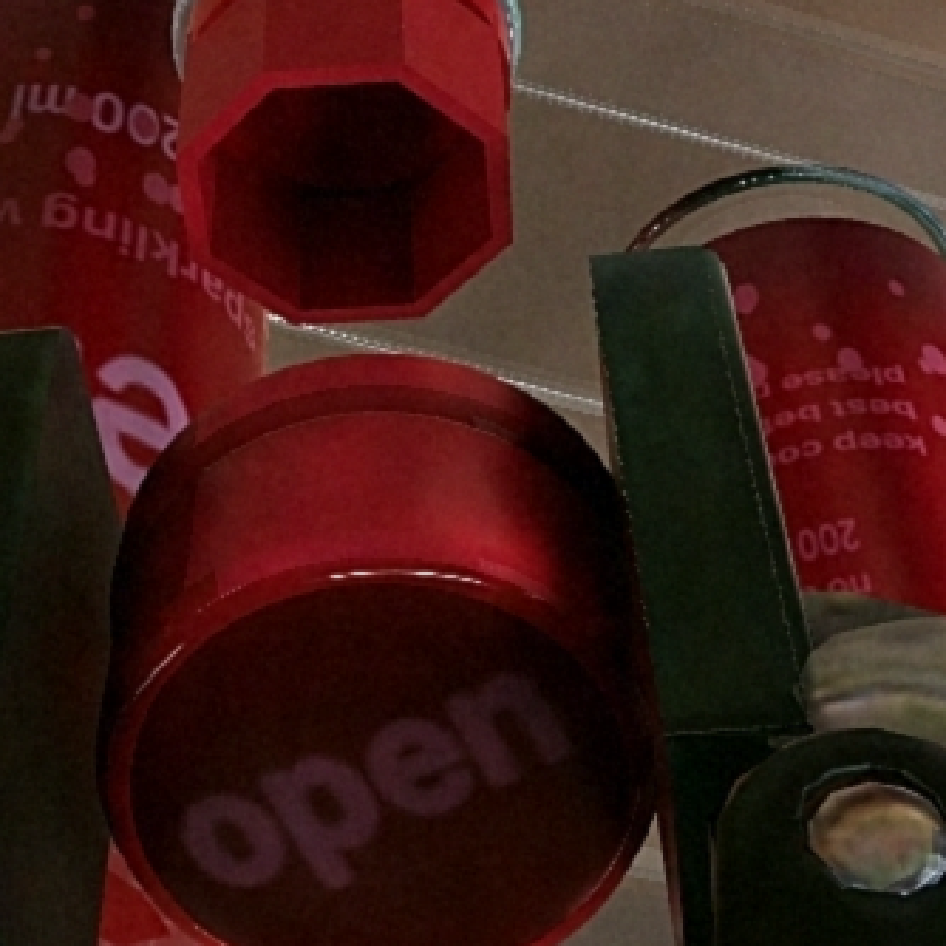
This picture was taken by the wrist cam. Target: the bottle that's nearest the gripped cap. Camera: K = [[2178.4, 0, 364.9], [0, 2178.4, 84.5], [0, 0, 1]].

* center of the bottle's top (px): (346, 199)
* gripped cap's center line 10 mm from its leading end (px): (378, 696)
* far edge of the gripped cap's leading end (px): (378, 793)
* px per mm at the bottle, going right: 14.7
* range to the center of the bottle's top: 14.9 cm
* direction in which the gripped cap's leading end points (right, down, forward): [0.00, -0.38, 0.93]
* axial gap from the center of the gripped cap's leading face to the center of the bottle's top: 33.3 mm
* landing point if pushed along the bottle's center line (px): (372, 204)
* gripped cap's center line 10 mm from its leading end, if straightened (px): (380, 730)

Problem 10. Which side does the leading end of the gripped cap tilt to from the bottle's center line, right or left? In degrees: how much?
0.4° right

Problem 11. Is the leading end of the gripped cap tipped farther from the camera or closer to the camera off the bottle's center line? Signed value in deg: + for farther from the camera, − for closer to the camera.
14.2

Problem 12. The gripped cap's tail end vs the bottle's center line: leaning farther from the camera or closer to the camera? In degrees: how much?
14.2° closer

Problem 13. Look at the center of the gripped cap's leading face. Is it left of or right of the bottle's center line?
right

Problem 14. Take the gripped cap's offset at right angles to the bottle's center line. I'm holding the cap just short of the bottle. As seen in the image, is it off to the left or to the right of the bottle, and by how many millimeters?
To the right, 1.8 mm
